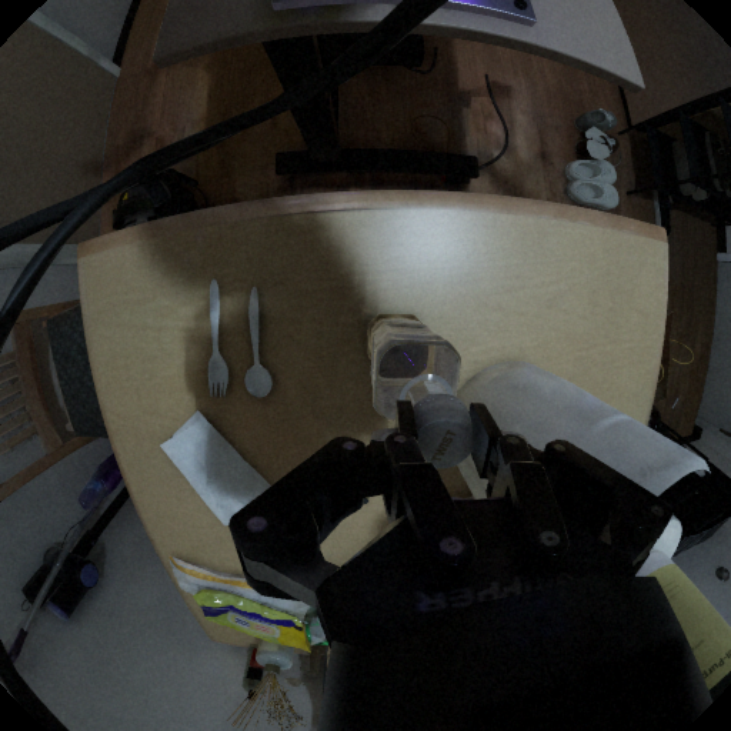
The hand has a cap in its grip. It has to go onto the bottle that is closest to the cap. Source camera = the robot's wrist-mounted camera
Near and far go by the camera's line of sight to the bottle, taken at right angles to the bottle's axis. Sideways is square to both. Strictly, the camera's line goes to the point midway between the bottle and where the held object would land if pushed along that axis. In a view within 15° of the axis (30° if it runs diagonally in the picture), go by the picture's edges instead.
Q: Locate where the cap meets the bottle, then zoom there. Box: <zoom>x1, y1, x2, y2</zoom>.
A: <zoom>360, 350, 510, 500</zoom>
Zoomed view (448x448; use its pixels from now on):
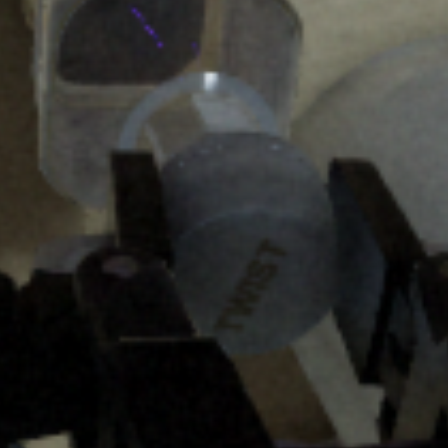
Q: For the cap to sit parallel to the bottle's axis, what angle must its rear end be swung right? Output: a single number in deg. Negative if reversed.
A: 9
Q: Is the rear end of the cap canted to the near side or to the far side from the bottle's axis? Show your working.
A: Leading end at (235, 211)
20 mm back along its center line: (250, 283)
If it were straight, that would be at (263, 264)
The difference has a component of 12.0 px to the far side
At about 5.44 px/mm, that's 12.0 / 5.44 = 2.2 mm
Its rear end leans asin(2.2 / 20) = 6° that way, so its leading end points to the near side
So: far side
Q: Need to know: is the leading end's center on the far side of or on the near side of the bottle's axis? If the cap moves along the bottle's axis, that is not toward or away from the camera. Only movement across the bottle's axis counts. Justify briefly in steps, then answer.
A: Leading end at (235, 211), bottle at (219, 193)
Gap along the axis ≈ 6.4 mm
Pushed straight on, it lands at (228, 196)
Its miss has a component of 6.5 px to the far side
Scale that way ≈ 5.0 px/mm
Offset = 6.5 / 5.0 = 1.3 mm
So: far side
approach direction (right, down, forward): [-0.01, -0.26, 0.97]
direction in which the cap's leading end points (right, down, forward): [0.07, -0.42, 0.91]
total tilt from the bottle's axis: 11°
